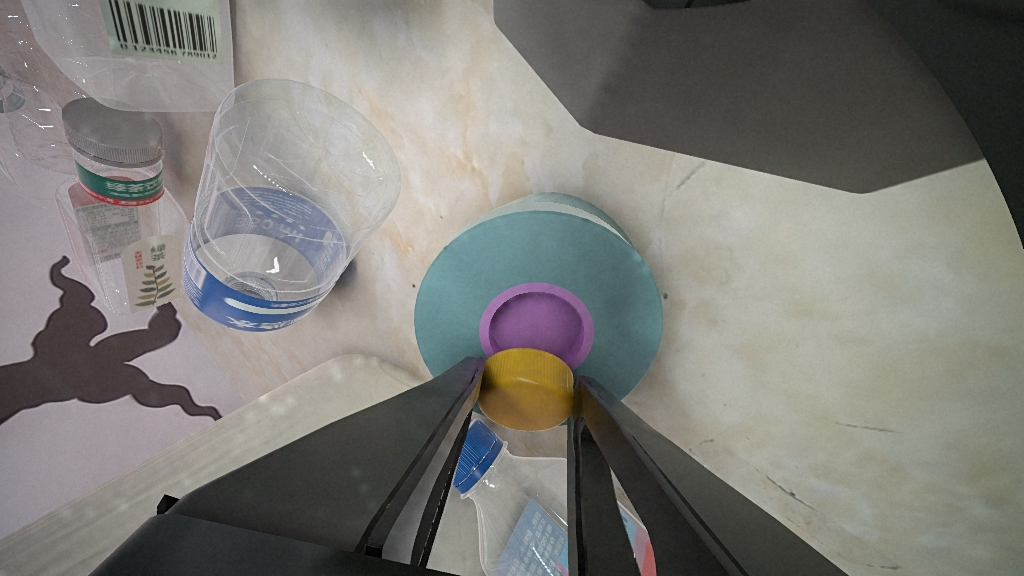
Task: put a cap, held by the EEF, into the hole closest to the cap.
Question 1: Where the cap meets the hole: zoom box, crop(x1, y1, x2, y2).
crop(390, 220, 660, 490)
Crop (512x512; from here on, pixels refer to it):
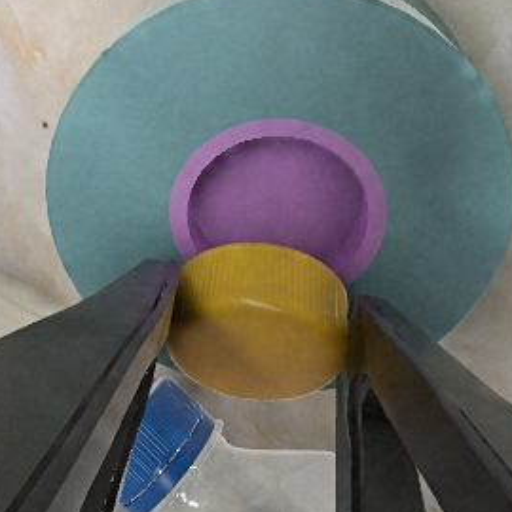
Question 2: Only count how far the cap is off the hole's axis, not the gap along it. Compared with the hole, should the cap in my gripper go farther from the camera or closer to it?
It should go closer to the camera.
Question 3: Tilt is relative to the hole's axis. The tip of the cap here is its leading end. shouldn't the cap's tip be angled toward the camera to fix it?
no
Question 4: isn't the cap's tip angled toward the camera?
yes
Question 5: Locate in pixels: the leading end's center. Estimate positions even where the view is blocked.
[259, 299]
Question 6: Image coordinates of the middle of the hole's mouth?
[277, 218]
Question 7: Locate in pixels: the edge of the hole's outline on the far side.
[276, 292]
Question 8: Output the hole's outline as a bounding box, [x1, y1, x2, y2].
[187, 136, 368, 292]
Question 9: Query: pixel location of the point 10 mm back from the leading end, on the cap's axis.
[254, 351]
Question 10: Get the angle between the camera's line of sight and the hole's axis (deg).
31.2°
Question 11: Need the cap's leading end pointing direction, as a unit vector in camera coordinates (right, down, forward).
[0.10, -0.64, 0.76]
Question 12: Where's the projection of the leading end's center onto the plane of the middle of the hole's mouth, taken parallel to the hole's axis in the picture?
[259, 280]
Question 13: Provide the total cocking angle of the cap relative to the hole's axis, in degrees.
16.6°
